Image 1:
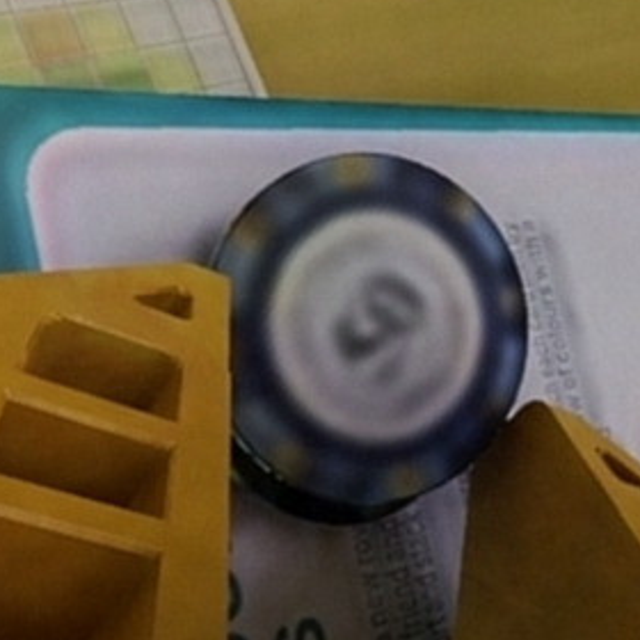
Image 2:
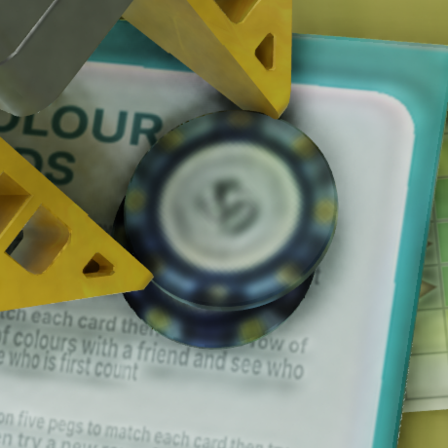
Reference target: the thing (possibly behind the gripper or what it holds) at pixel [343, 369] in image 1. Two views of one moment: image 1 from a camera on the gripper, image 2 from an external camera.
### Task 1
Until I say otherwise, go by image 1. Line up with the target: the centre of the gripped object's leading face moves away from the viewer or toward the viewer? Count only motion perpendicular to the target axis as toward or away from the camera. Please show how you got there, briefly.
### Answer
Leading end at (368, 327), target at (343, 369)
Gap along the axis ≈ 14.6 mm
Pushed straight on, it lands at (311, 352)
Its miss has a component of 23.2 px toward the viewer
Scale that way ≈ 6.64 px/mm
Offset = 23.2 / 6.64 = 3.5 mm
Answer: Away
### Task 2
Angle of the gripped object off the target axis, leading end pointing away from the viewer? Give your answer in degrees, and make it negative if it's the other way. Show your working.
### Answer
If it were straight, the gripped object would be seen about 33° from end-on
It's seen about 22° from end-on
Its back end leans 33 - 22 = 11° toward the viewer, so its leading end points away from the viewer
Answer: 11
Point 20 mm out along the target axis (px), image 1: (428, 337)
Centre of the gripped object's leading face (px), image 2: (231, 212)
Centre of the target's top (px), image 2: (213, 245)
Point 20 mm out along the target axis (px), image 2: (213, 226)
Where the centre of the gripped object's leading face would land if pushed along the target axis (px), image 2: (231, 226)
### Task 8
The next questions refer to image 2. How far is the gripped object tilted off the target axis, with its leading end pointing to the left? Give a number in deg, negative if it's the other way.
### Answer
-8
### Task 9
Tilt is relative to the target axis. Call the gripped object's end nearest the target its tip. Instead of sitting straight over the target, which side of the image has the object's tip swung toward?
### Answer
Right
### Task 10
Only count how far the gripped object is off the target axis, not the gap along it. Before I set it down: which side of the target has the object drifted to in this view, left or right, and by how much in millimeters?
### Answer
Right, 3.5 millimeters
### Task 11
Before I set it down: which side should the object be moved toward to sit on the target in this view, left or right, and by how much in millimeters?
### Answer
Left, 3.5 millimeters
